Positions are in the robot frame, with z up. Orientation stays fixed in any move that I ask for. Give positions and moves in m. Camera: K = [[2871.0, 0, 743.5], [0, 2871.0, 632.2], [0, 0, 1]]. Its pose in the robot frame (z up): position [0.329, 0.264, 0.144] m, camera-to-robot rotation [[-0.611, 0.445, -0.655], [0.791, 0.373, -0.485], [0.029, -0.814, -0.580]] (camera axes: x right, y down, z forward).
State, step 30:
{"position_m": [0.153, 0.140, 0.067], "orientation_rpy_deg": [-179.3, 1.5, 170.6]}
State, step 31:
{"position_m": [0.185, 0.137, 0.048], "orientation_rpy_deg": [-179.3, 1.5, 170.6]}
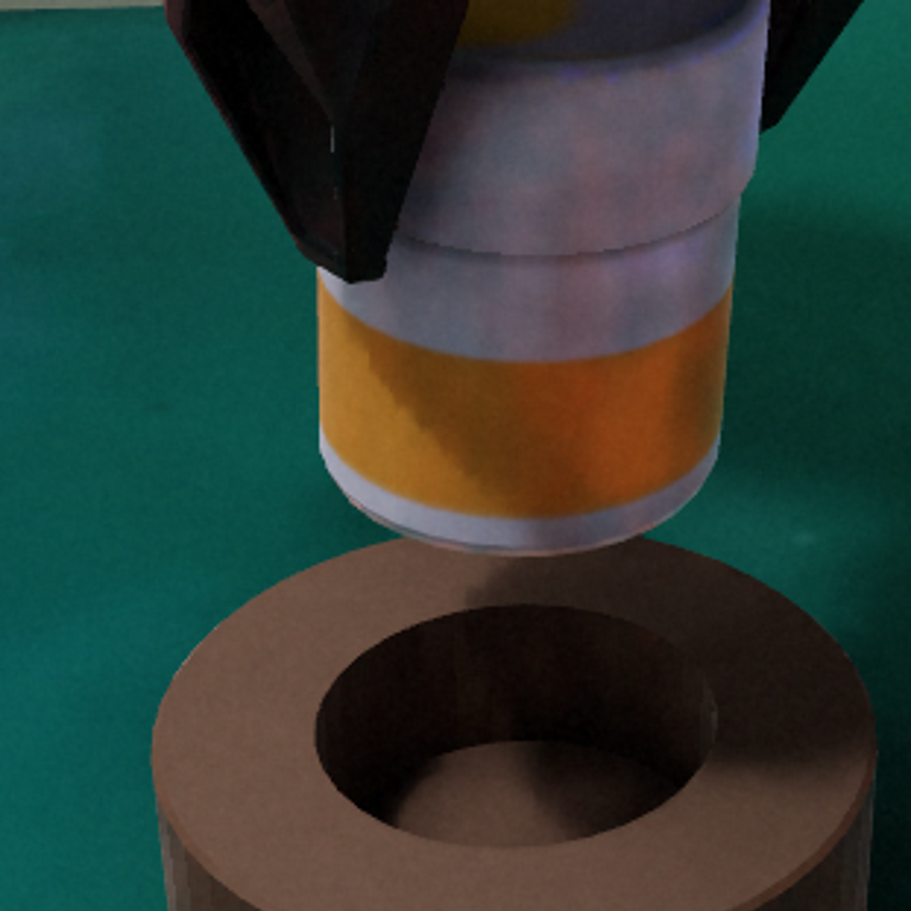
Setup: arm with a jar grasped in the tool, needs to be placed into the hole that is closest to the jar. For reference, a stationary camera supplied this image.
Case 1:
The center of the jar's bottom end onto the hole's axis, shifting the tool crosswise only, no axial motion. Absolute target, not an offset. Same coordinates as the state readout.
[0.190, 0.141, 0.048]

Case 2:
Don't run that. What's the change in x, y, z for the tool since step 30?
[0.032, -0.003, -0.019]

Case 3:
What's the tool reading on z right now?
0.048 m
